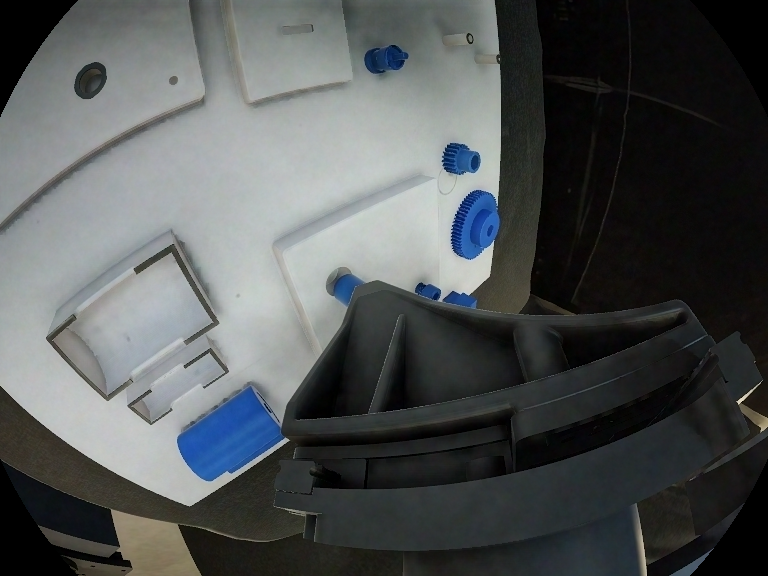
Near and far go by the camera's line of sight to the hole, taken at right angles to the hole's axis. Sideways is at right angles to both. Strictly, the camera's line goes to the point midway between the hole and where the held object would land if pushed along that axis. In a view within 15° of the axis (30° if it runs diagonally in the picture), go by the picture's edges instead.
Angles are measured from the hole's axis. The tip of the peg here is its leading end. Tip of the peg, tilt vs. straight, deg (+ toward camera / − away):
-11°

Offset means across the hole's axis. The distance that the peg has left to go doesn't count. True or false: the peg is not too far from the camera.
False
